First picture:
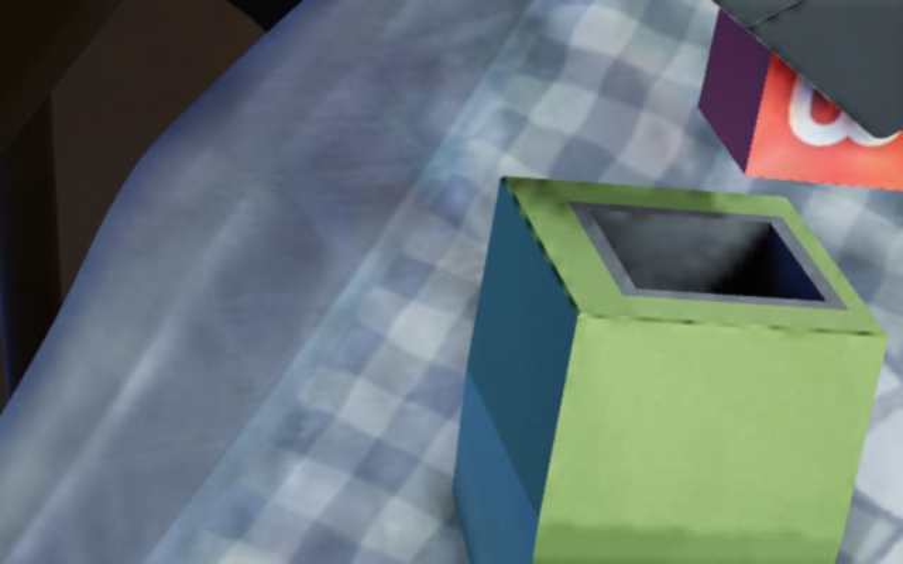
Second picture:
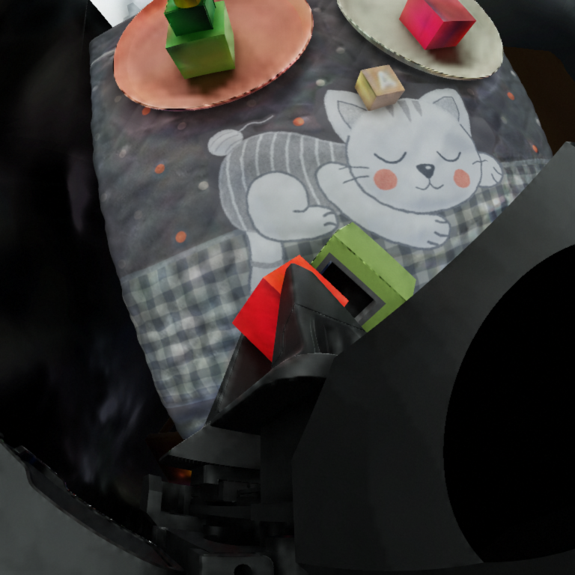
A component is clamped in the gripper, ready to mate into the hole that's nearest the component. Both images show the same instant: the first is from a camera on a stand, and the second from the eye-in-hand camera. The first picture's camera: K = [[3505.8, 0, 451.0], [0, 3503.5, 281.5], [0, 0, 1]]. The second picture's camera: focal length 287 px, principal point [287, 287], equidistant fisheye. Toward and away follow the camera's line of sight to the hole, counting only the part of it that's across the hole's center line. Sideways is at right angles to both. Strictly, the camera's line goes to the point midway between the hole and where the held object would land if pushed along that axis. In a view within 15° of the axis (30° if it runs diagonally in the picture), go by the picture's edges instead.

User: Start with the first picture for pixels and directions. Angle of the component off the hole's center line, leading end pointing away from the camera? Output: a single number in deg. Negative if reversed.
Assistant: 0

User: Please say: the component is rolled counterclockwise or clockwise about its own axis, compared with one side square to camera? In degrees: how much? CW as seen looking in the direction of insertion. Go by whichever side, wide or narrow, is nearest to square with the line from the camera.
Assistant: 21 deg counterclockwise

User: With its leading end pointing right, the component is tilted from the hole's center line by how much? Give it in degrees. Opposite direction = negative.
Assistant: -1

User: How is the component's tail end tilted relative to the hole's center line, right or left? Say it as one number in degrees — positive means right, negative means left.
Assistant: 1

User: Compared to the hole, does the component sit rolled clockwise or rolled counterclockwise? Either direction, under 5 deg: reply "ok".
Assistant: ok
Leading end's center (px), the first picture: [806, 149]
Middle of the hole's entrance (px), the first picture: [705, 254]
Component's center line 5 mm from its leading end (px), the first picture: [813, 121]
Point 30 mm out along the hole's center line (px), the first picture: [739, 86]
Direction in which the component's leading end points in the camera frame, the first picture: [-0.17, 0.91, 0.38]
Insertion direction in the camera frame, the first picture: [-0.16, 0.91, 0.38]
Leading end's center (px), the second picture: [305, 298]
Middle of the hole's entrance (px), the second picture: [335, 301]
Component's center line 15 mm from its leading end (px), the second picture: [291, 312]
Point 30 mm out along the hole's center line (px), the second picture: [313, 329]
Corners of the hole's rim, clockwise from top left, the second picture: [330, 260], [377, 303], [339, 338], [297, 300]
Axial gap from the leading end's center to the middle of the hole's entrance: 21.4 mm
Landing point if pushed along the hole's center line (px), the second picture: [322, 281]
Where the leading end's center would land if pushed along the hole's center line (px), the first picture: [781, 268]
